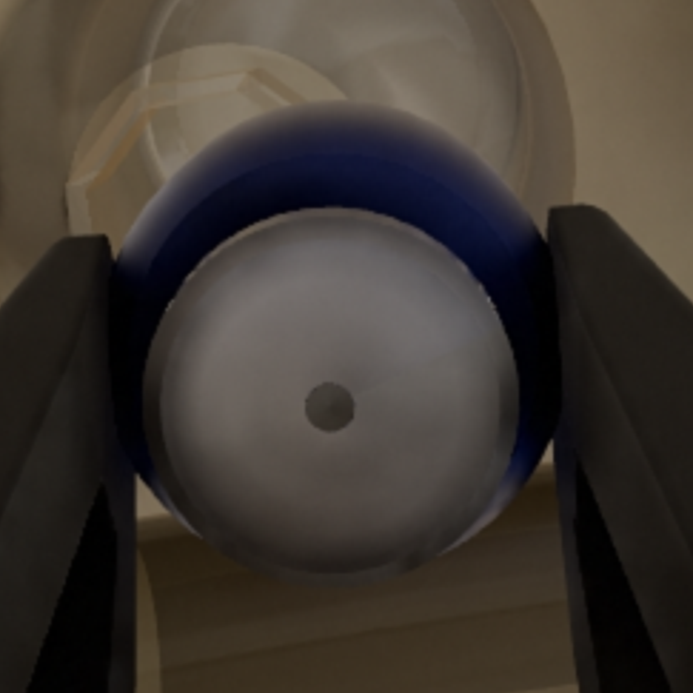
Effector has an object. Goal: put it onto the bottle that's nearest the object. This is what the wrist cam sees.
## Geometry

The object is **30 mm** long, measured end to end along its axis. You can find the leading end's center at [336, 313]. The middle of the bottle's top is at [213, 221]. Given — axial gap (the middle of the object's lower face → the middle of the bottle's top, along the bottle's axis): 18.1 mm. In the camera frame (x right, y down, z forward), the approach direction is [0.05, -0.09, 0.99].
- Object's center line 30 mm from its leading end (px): [330, 407]
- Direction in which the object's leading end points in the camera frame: [0.02, -0.10, 0.99]
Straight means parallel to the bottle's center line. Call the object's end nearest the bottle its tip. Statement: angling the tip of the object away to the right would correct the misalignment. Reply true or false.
true
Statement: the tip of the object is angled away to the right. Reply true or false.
false
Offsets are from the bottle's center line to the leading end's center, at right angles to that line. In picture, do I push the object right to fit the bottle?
No
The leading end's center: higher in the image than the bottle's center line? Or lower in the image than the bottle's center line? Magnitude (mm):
Lower, 3.8 mm
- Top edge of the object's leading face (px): [336, 99]
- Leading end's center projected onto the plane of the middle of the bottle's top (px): [346, 276]
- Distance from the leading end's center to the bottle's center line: 10.1 mm
